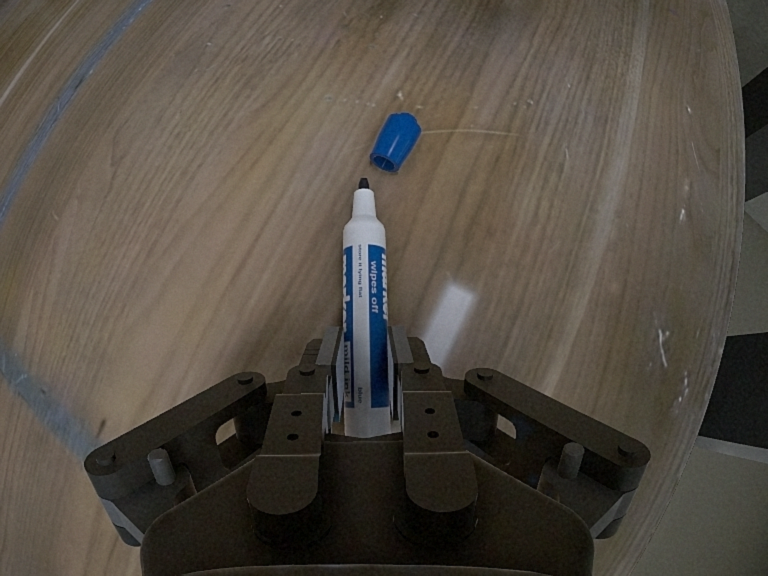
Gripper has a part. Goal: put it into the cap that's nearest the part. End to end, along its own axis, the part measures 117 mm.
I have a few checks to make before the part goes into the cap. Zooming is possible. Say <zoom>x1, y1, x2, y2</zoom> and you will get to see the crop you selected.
<zoom>290, 100, 410, 220</zoom>
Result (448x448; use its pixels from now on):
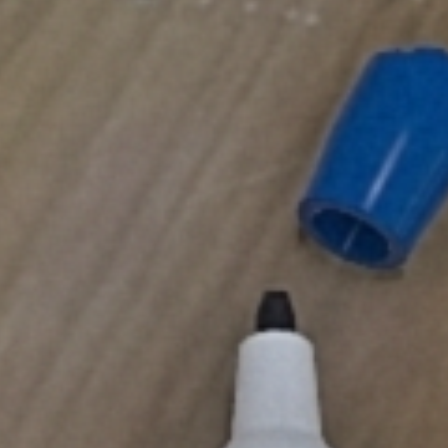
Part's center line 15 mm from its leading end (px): [271, 396]
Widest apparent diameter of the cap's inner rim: 85 px
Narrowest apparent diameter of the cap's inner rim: 36 px
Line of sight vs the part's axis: 61°
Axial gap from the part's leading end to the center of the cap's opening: 10.6 mm
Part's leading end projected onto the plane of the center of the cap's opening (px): [308, 217]
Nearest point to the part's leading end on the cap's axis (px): [314, 305]
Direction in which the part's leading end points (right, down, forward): [-0.02, -0.97, 0.22]
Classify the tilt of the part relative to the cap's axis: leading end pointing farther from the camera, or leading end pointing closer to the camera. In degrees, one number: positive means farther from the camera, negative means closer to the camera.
10
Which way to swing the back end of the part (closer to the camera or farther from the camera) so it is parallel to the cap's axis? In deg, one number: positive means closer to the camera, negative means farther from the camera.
-10
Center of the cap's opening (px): [350, 236]
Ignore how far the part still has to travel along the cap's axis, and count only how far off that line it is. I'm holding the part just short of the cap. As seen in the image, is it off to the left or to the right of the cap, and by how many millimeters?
To the left, 5.7 mm
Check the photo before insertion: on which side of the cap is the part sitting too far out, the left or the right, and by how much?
The left, 5.7 mm
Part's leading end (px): [271, 286]
